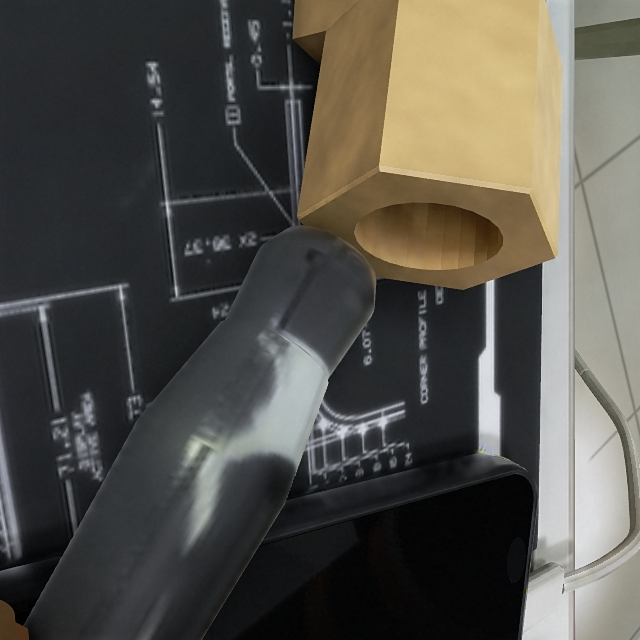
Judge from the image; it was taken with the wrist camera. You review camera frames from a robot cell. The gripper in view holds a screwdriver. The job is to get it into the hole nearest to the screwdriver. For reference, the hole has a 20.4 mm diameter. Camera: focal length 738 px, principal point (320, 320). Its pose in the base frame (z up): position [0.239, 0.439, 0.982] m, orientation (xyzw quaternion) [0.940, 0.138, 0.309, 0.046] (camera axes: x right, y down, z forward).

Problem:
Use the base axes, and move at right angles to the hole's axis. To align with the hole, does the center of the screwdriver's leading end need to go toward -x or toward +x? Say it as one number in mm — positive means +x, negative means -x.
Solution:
7.3

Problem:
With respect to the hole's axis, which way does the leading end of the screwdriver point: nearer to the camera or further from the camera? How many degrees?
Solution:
Further, 6°

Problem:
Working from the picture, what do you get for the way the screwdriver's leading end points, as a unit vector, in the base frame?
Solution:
[0.39, 0.90, -0.20]

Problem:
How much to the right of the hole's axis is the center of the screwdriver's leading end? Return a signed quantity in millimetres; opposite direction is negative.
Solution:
-13.7

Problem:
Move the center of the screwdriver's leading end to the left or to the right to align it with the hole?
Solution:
Right

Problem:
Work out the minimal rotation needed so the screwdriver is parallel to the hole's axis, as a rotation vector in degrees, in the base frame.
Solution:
[-8, 7, 17]

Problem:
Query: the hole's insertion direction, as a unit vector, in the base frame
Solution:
[0.08, 0.93, -0.35]

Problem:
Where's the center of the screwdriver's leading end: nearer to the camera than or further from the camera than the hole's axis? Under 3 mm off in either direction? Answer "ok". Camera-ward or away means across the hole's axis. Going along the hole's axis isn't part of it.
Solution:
Further
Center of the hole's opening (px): (427, 239)
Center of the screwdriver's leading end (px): (328, 260)
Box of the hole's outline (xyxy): [354, 202, 503, 270]
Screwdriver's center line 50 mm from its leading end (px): (141, 586)
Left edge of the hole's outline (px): (354, 231)
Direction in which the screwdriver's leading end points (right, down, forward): [0.45, -0.80, 0.39]
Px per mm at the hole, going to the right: 7.2
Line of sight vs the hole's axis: 63°
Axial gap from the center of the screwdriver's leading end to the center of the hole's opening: 2.8 mm
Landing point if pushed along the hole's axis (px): (330, 242)
